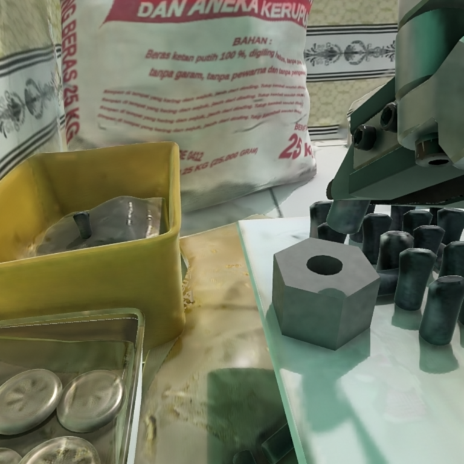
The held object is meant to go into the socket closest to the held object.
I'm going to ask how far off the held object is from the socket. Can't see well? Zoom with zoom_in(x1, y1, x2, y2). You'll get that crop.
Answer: zoom_in(260, 190, 390, 320)
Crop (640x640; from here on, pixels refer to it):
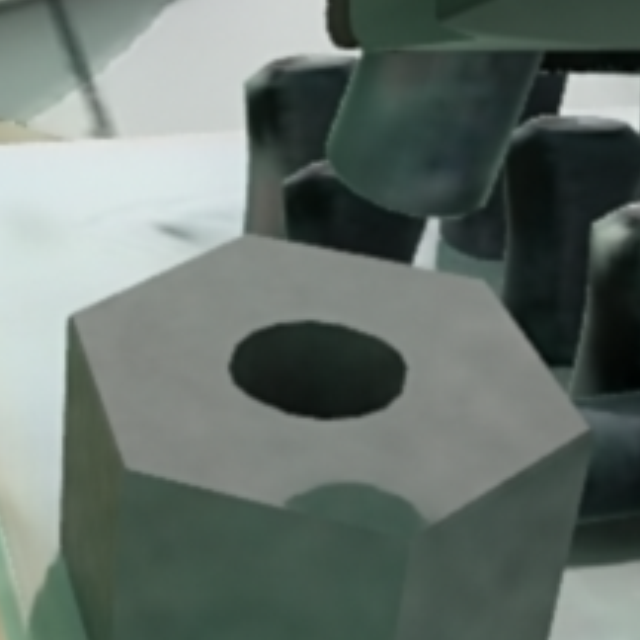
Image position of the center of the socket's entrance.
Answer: (317, 367)
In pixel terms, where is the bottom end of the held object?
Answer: (402, 180)
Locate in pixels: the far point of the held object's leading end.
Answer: (403, 147)
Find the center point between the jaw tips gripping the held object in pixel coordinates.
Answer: (418, 26)
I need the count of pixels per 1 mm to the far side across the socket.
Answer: 7.4
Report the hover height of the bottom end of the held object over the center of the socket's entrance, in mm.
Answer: 20.6 mm
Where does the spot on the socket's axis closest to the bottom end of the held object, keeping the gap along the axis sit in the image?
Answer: (345, 135)
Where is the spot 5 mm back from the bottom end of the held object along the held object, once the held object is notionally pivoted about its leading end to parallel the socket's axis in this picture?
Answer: (411, 116)
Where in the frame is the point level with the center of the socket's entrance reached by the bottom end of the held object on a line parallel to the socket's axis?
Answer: (368, 418)
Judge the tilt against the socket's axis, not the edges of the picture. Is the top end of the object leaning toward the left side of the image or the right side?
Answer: Right side
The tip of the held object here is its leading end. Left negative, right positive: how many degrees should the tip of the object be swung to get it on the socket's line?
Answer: 12°
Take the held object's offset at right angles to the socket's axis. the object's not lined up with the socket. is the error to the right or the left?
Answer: to the right
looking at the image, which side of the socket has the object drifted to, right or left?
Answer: right
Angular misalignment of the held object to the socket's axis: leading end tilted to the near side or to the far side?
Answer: near side
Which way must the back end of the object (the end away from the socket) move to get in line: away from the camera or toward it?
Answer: Toward it
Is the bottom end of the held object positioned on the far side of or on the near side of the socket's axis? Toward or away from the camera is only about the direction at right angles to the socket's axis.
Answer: near side
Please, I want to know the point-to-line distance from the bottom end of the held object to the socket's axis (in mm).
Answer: 6.9 mm
